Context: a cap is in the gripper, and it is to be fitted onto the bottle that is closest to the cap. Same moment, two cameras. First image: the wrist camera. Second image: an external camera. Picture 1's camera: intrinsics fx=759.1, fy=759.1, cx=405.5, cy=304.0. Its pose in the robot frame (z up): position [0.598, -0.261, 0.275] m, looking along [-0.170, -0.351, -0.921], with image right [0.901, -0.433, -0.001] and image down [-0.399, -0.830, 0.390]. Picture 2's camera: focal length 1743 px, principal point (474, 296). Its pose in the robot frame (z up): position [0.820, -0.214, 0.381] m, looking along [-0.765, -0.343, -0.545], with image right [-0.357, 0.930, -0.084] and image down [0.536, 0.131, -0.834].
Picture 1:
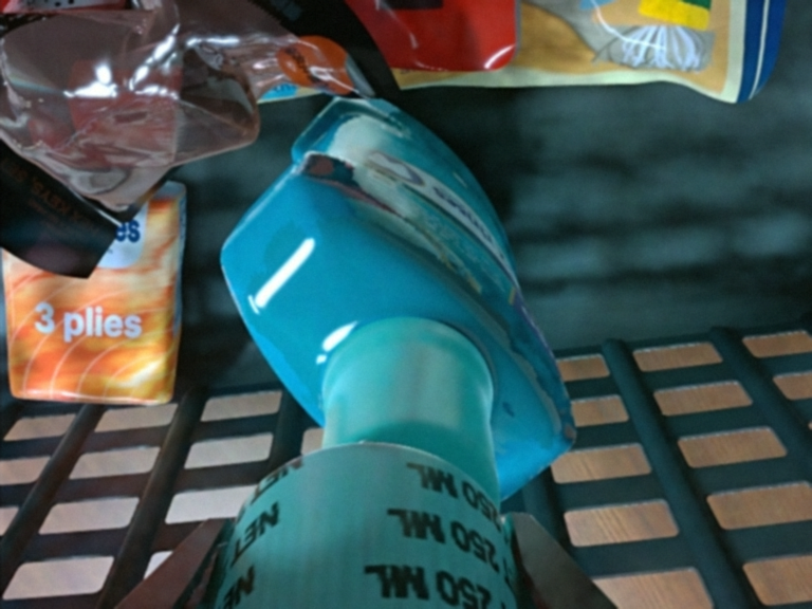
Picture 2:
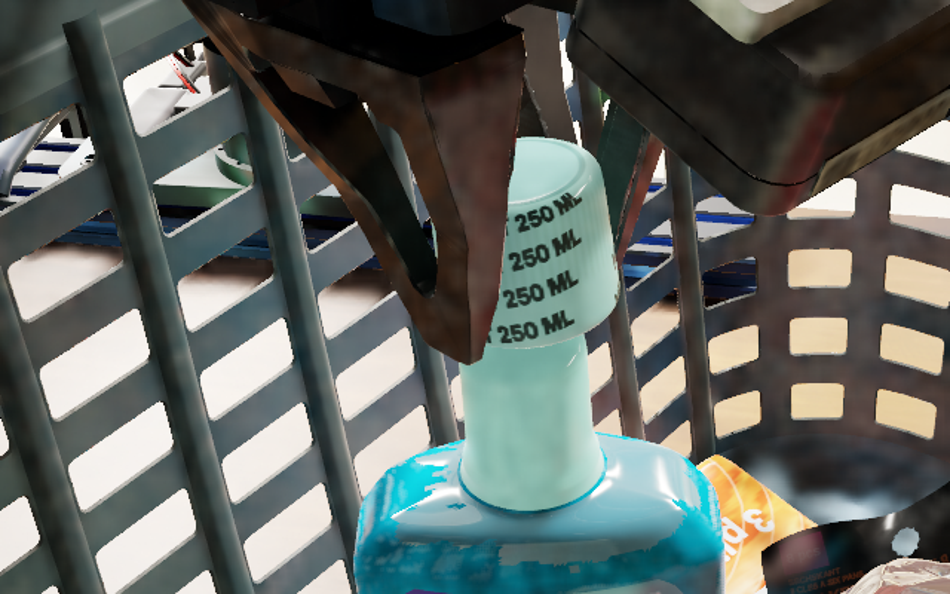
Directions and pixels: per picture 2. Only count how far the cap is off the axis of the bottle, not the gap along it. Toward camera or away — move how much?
4 mm toward the camera.
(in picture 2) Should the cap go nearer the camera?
Yes
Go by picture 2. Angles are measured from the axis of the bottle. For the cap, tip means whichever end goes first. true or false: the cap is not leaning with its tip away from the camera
true
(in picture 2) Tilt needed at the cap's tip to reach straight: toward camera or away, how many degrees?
Away, 2°
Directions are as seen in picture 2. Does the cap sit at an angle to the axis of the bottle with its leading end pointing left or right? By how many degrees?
right, 3°
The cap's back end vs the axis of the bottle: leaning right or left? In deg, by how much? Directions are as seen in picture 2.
left, 3°
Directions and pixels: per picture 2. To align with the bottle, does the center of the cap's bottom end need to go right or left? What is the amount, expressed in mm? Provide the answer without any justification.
left, 3 mm
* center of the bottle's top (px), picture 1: (407, 508)
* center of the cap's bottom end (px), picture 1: (369, 545)
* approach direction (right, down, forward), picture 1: [0.00, -0.39, 0.92]
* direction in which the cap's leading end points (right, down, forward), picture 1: [-0.02, -0.45, 0.89]
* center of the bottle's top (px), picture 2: (521, 342)
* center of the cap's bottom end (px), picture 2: (532, 305)
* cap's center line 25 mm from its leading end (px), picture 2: (515, 188)
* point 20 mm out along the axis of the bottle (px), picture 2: (514, 252)
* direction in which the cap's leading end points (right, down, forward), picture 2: [0.14, 0.85, 0.51]
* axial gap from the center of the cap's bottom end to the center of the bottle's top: 6 mm
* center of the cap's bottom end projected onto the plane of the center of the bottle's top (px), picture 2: (534, 329)
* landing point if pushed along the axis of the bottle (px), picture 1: (371, 516)
